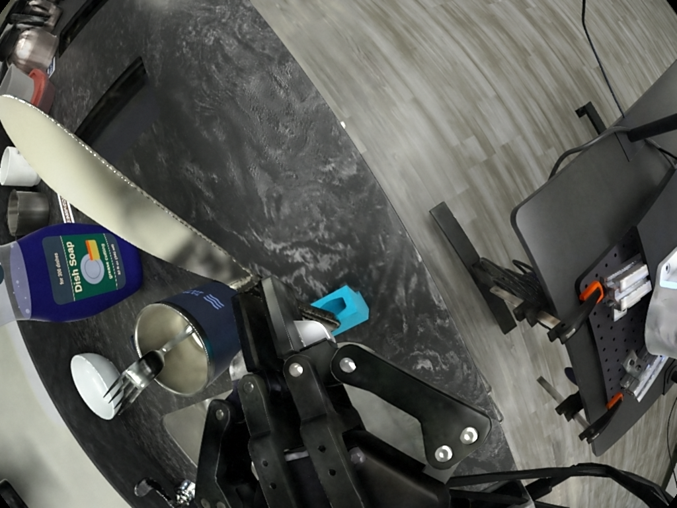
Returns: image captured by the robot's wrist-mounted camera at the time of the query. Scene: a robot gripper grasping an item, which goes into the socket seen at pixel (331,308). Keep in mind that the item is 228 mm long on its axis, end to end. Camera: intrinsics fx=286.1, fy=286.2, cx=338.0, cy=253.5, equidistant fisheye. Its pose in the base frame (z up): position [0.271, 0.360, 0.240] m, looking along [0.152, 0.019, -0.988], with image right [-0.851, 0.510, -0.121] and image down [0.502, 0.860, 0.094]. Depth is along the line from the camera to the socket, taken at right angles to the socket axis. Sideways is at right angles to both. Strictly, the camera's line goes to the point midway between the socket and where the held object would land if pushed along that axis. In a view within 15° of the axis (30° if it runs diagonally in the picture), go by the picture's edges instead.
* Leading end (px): [333, 327]
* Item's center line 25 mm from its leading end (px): [320, 321]
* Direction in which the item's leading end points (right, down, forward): [0.33, 0.40, 0.86]
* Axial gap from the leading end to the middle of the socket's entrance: 12.2 mm
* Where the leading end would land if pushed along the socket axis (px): [339, 330]
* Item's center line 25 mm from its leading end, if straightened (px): [318, 320]
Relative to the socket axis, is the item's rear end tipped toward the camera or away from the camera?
Toward
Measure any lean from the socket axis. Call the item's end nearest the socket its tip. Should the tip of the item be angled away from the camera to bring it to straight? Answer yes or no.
no
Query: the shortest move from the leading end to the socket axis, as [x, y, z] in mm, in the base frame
[-0.7, -16.6, -11.6]
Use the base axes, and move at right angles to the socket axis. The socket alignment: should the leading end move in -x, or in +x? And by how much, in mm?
-x, 0.7 mm
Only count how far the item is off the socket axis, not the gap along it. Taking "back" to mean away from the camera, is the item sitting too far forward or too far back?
too far forward
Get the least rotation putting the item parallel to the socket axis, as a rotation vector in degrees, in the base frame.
[3, 2, 2]
